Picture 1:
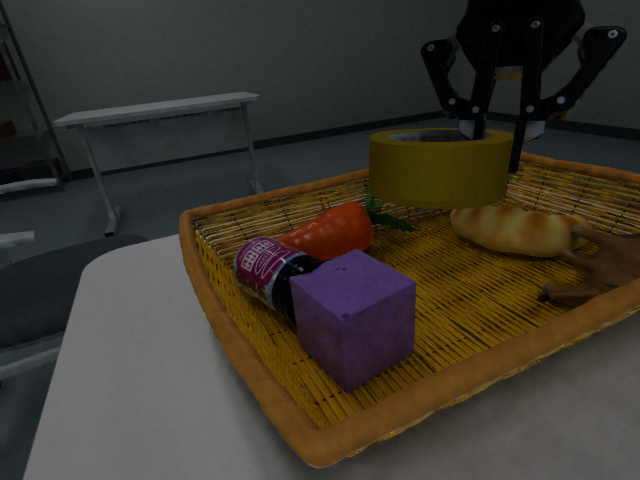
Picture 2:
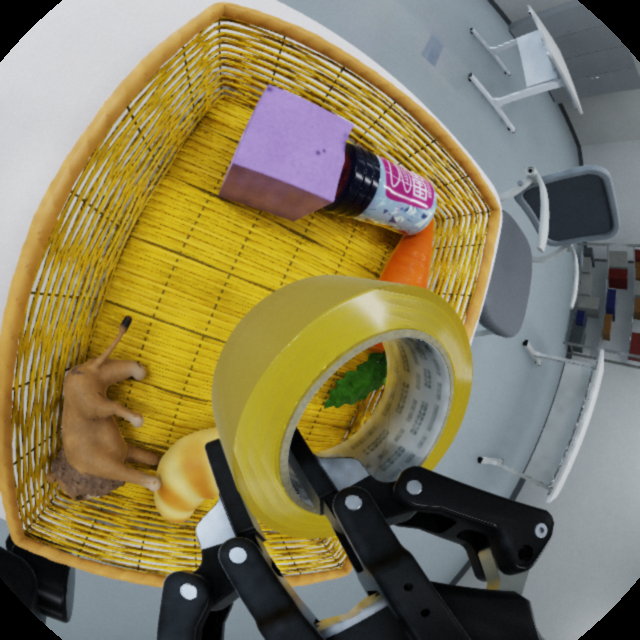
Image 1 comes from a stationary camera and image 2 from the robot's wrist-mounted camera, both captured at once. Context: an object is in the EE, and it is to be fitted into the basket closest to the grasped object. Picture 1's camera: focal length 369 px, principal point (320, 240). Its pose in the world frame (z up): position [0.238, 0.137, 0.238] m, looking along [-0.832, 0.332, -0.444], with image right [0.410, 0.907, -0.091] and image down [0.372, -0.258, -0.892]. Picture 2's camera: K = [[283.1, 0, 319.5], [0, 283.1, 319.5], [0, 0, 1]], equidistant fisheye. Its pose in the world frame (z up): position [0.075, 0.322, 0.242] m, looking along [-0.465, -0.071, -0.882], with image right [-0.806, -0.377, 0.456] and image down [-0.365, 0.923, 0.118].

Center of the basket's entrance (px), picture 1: (438, 210)
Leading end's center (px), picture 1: (434, 189)
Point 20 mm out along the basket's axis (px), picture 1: (440, 187)
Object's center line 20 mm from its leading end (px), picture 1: (435, 166)
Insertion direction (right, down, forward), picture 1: [0.09, 0.89, 0.44]
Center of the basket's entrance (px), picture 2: (294, 357)
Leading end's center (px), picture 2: (326, 389)
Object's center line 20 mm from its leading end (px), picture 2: (348, 407)
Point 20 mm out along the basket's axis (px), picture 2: (312, 368)
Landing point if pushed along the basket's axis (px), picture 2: (316, 382)
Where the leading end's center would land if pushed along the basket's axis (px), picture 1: (433, 201)
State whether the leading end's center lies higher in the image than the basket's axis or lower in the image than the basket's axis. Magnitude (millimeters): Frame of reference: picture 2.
Lower, 15.2 mm
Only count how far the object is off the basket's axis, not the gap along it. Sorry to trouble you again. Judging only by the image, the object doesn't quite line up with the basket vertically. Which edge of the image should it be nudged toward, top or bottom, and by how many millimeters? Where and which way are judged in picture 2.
Top, 15.2 mm
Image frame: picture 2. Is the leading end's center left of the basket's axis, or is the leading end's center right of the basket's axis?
Right
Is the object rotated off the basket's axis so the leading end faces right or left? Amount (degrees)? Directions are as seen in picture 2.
0 degrees
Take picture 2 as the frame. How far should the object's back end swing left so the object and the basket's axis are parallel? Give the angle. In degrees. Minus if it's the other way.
0
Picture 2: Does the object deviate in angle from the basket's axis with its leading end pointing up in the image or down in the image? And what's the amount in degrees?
Up, 5 degrees
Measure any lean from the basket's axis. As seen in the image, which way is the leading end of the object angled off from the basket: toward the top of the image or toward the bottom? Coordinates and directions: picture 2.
top
